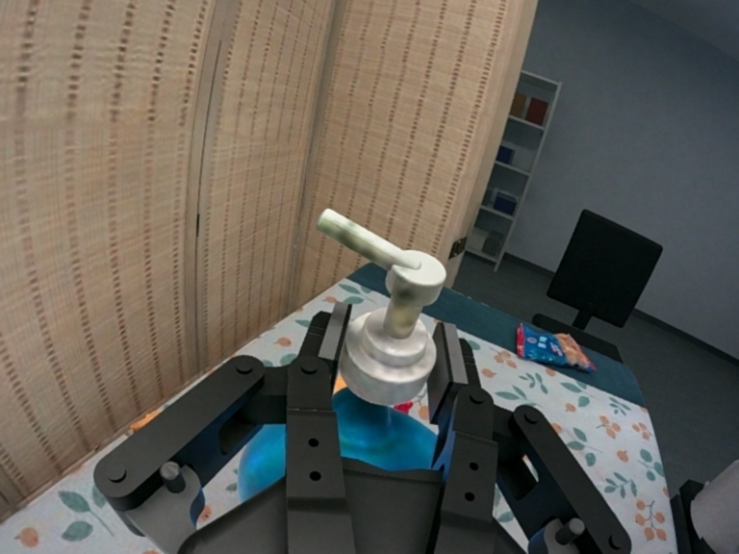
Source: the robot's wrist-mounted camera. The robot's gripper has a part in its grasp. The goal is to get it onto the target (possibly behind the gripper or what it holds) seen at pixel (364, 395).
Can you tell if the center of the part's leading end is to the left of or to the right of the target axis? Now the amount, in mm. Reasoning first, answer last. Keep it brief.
Bottom at (382, 369), target at (364, 395)
Gap along the axis ≈ 17.0 mm
Pushed straight on, it lands at (372, 397)
Its miss has a component of 8.4 px right
Scale that way ≈ 2.31 px/mm
Offset = 8.4 / 2.31 = 3.6 mm
Answer: right, 3.6 mm

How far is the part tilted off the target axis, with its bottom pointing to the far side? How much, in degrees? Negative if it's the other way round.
12
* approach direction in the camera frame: [-0.24, 0.87, 0.44]
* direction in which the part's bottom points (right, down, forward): [-0.20, 0.77, 0.61]
